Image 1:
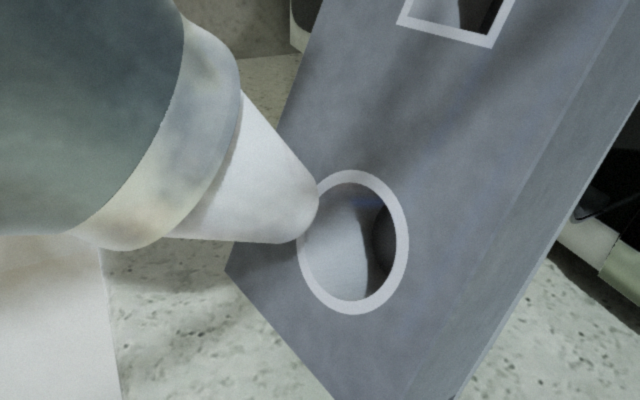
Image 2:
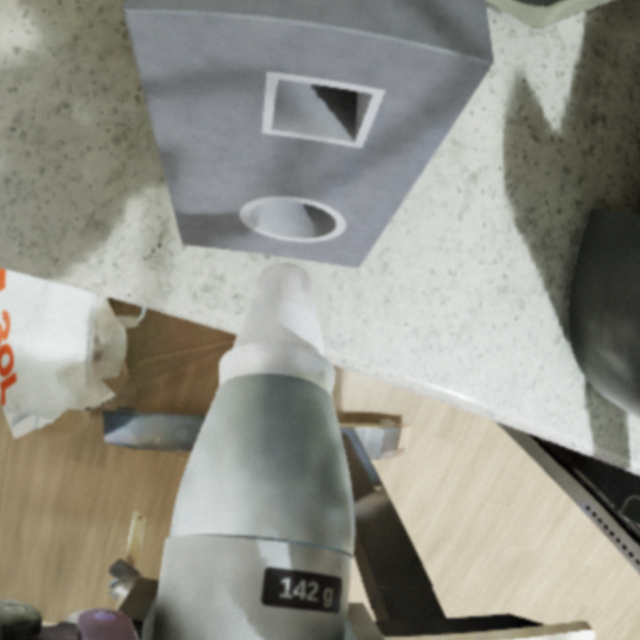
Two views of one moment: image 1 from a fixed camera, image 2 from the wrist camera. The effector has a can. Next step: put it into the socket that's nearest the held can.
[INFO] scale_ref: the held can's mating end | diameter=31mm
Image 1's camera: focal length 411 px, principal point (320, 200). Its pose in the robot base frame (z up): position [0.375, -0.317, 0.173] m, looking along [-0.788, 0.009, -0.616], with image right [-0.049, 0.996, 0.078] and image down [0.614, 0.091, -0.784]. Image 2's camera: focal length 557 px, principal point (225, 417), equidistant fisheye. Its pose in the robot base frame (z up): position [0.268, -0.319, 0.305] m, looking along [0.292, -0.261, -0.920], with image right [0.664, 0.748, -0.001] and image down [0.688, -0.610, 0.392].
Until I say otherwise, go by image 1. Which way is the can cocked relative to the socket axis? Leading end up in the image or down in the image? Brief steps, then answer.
Leading end at (292, 208)
50 mm back along its center line: (76, 99)
If it were straight, that would be at (36, 193)
The difference has a component of 90.1 px up in the image
At about 7.12 px/mm, that's 90.1 / 7.12 = 12.7 mm
Its rear end leans asin(12.7 / 50) = 15° that way, so its leading end points down in the image
Final answer: down

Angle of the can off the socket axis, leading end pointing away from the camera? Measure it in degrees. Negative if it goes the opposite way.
9

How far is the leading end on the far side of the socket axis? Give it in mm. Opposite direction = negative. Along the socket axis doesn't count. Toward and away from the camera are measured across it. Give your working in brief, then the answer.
Image 1: leading end at (292, 208), socket at (345, 241)
Image 2: leading end at (285, 273), socket at (292, 221)
Let g be the gap along the axis, d the offset away from image 1's camera, and s the offset downward in image 1
s ≈ -8.1 mm
In image 1 it looks 12.2 mm out along the axis: 0.63 g + 0.77 d + 0.04 s = 12.2
In image 2 it looks 18.6 mm out along the axis: 0.91 g + 0.18 d + 0.37 s = 18.6
Solving: g = 24.5 mm, d = -3.8 mm
Final answer: -3.8

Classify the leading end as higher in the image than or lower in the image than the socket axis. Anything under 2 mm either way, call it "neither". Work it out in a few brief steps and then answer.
Leading end at (292, 208), socket at (345, 241)
Gap along the axis ≈ 24.5 mm
Pushed straight in, it lands at (356, 212)
Its miss has a component of 29.1 px up in the image
Scale that way ≈ 3.61 px/mm
Offset = 29.1 / 3.61 = 8.1 mm
Final answer: higher

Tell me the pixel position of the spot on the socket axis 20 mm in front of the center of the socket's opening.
(294, 242)

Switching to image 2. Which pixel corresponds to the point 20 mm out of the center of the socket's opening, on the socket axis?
(287, 270)

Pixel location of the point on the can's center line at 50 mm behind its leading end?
(273, 406)

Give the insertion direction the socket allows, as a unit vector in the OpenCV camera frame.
[0.13, -0.99, 0.06]

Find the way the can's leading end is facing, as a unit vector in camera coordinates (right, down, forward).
[0.12, -0.93, 0.35]

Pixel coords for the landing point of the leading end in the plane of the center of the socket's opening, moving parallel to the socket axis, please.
(293, 210)
